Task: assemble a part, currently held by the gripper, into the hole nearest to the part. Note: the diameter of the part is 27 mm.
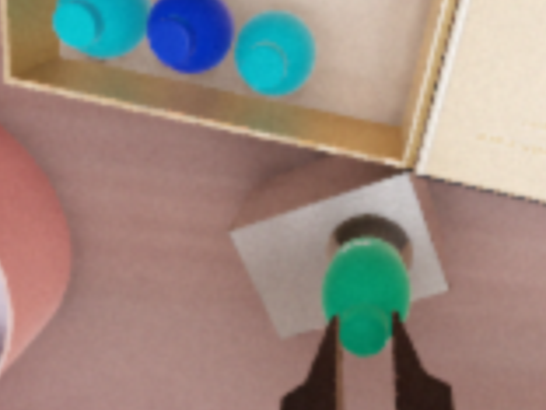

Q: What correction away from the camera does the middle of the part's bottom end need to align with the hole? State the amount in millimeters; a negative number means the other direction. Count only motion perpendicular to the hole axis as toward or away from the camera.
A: 4.1
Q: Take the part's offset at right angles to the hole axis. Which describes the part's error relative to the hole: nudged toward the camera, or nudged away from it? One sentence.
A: It's nudged toward the camera.
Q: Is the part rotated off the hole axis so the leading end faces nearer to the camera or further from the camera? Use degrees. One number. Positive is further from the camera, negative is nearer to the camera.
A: 1.0
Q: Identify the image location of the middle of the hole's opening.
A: (369, 254)
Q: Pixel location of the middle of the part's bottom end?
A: (367, 268)
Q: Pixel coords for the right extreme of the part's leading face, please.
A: (403, 272)
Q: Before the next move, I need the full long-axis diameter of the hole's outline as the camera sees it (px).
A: 87 px
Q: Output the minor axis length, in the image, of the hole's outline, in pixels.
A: 78 px
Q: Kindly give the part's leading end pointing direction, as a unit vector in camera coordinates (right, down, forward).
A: [0.06, -0.47, 0.88]
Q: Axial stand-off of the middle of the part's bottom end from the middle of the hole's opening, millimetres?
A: Unclear at this size: roughly 6 to 30 mm. A closer look would settle it.
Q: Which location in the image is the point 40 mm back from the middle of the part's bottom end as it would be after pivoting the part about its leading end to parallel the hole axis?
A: (360, 337)
